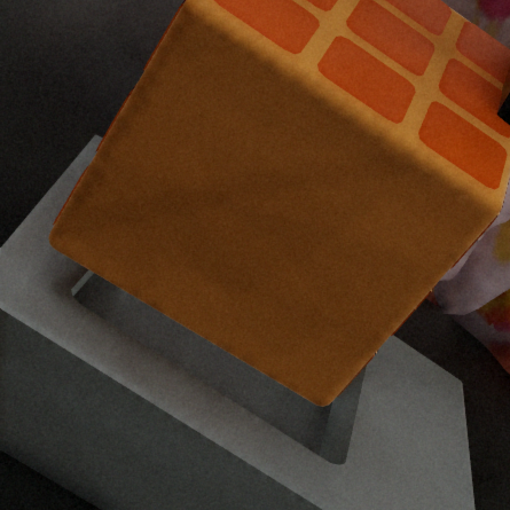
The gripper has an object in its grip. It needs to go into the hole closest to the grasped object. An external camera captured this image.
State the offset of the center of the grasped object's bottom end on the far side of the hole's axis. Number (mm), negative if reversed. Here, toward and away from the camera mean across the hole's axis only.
-7
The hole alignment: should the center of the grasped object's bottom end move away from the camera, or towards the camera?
away
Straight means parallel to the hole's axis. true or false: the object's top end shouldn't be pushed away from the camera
false
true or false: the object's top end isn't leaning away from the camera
true
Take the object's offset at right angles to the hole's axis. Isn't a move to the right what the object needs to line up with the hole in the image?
Yes
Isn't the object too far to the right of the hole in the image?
No
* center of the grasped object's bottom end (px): (236, 250)
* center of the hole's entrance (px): (240, 322)
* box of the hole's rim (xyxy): [70, 186, 368, 482]
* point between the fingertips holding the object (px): (343, 77)
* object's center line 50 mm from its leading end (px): (383, 64)
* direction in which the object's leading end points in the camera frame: [-0.58, 0.65, 0.48]
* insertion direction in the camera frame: [-0.61, 0.75, 0.25]
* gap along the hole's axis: 15 mm
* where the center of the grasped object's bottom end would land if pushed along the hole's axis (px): (193, 306)
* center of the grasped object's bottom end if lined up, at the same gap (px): (283, 268)
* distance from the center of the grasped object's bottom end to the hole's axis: 12 mm
